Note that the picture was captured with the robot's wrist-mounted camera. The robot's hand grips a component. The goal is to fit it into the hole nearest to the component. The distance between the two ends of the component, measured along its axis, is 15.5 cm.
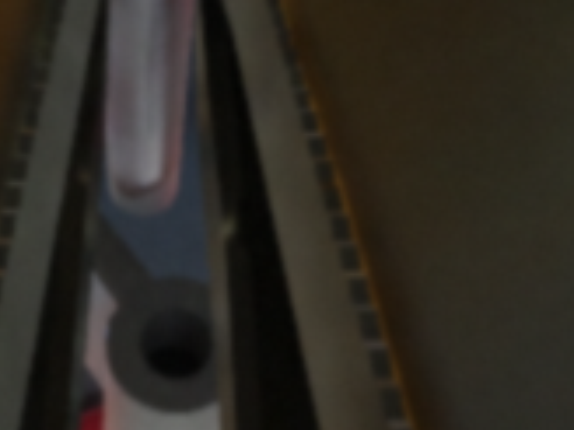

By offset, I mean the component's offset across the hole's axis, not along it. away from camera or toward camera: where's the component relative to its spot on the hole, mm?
away from camera, 7.6 mm

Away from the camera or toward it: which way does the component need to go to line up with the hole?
toward

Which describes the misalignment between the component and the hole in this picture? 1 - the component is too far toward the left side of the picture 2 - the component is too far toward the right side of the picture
1

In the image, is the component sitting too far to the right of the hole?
No

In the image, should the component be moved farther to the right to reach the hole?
Yes

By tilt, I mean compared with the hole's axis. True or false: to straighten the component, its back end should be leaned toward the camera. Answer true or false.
false
